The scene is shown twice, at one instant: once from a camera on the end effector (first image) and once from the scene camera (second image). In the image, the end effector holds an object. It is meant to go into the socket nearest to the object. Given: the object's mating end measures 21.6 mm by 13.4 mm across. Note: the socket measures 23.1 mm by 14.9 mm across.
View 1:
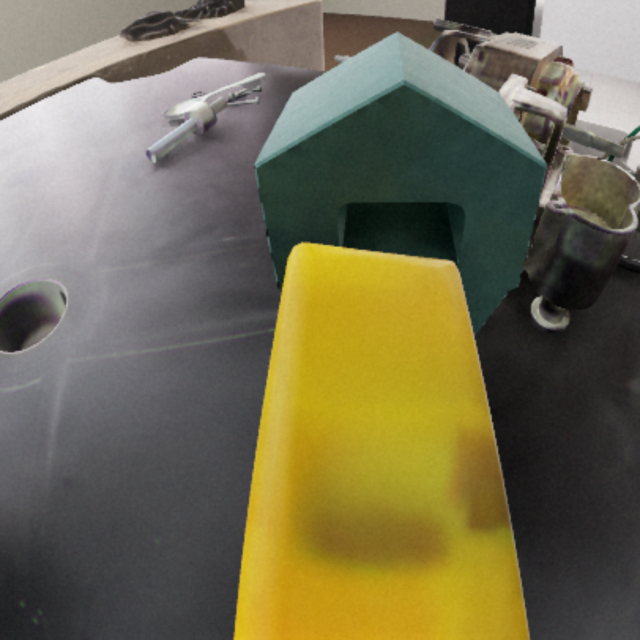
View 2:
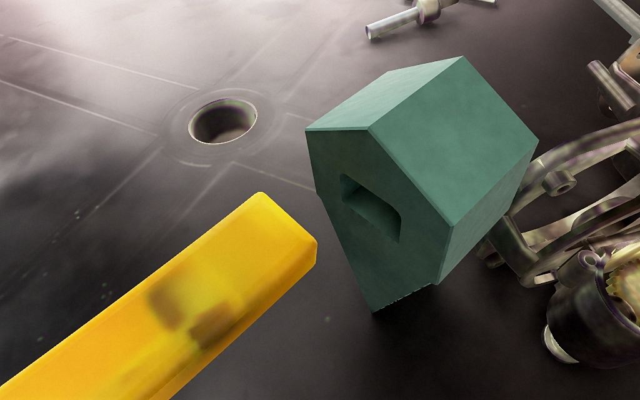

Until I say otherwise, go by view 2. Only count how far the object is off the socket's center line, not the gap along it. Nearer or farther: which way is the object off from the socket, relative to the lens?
Nearer
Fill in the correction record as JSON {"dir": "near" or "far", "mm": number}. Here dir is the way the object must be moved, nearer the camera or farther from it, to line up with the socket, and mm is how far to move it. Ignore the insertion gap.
{"dir": "far", "mm": 6}
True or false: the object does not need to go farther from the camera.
False
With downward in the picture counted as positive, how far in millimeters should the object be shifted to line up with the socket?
+9 mm
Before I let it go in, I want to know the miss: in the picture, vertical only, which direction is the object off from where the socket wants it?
Up
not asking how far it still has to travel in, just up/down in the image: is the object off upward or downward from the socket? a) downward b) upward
b
